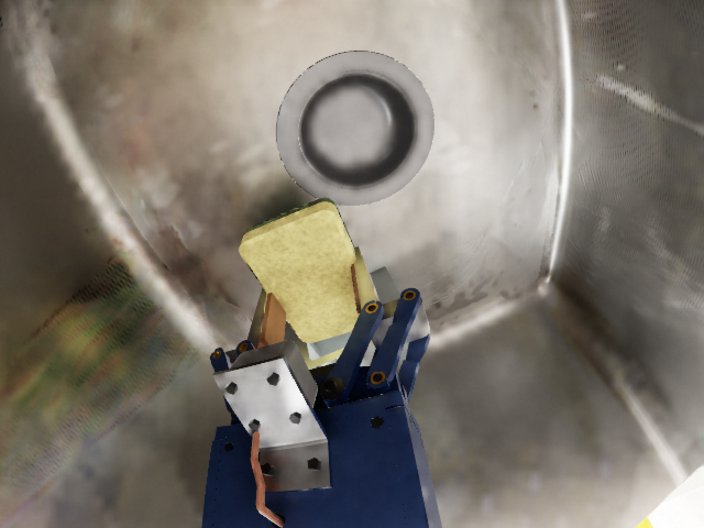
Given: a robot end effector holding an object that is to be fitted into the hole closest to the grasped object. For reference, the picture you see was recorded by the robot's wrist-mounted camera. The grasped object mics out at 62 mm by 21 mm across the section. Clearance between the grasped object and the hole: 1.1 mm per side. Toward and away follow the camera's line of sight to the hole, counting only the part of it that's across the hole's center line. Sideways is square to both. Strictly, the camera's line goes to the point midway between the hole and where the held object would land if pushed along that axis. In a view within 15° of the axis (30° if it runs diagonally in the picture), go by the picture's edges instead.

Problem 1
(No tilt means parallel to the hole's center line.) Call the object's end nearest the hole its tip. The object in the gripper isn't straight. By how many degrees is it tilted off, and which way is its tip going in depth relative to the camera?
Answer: 4°, tip toward the camera

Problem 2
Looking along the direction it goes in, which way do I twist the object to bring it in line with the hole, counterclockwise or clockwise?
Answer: Twist it 8° counterclockwise.

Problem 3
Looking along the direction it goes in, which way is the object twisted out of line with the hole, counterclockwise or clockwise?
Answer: It's twisted 8° clockwise out of line.

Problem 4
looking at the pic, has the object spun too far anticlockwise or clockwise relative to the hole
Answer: clockwise

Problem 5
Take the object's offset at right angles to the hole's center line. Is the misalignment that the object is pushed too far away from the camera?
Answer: Yes
